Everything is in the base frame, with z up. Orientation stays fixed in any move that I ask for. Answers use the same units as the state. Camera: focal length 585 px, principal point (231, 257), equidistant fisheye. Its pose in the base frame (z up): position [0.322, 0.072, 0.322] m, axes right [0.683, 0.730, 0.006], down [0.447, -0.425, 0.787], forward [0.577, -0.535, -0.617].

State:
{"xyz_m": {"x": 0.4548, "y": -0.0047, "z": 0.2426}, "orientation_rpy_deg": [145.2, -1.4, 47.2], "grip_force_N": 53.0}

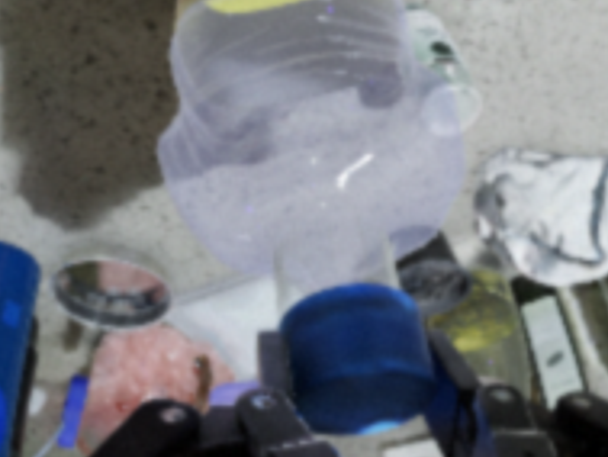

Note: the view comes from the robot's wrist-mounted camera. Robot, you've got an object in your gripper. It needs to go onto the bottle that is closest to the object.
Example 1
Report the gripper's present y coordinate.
-0.0047 m
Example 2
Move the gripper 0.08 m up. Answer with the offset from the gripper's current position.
{"x": 0.0000, "y": 0.0000, "z": 0.0800}
